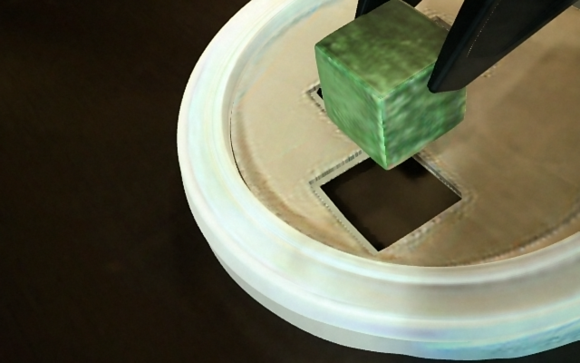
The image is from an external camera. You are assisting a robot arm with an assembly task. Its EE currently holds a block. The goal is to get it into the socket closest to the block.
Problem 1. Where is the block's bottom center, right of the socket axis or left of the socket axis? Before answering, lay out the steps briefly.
Bottom at x=394, y=119, socket at x=383, y=190
Gap along the axis ≈ 22.0 mm
Pushed straight in, it lands at x=398, y=167
Its miss has a component of 17.9 px right
Scale that way ≈ 3.19 px/mm
Offset = 17.9 / 3.19 = 5.6 mm
Answer: Right
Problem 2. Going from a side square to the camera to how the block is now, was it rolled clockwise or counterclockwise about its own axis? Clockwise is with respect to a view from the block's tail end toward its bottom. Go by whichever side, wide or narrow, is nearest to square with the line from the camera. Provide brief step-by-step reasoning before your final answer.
Across its bottom, its midline runs from x=354, y=144 to x=432, y=94
Square to the camera, that would run from x=344, y=123 to x=444, y=114
So it's rolled about 36° counterclockwise
Answer: Counterclockwise
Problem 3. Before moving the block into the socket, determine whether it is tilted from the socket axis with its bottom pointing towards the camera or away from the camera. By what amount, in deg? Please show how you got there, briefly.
If it were straight, the block would be seen about 44° from end-on
It's seen about 43° from end-on
Its tail end leans 44 - 43 = 1° towards the camera, so its bottom points away from the camera
Answer: Away, 1 deg
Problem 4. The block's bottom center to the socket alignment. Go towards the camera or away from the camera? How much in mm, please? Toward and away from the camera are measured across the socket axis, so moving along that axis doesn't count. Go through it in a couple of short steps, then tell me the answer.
Bottom at x=394, y=119, socket at x=383, y=190
Gap along the axis ≈ 22.0 mm
Pushed straight in, it lands at x=398, y=167
Its miss has a component of 20.9 px away from the camera
Scale that way ≈ 2.44 px/mm
Offset = 20.9 / 2.44 = 8.6 mm
Answer: Towards, 8.6 mm
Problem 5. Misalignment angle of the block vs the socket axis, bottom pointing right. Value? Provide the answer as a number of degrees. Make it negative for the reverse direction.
-1
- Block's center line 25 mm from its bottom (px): x=389, y=55
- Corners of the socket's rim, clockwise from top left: x=306, y=183, x=390, y=130, x=466, y=196, x=374, y=258
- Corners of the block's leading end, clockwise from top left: x=325, y=117, x=400, y=70, x=467, y=121, x=387, y=174
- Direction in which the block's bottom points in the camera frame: [0.17, 0.61, 0.77]
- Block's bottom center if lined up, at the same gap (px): x=377, y=142
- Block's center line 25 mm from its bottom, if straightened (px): x=388, y=54
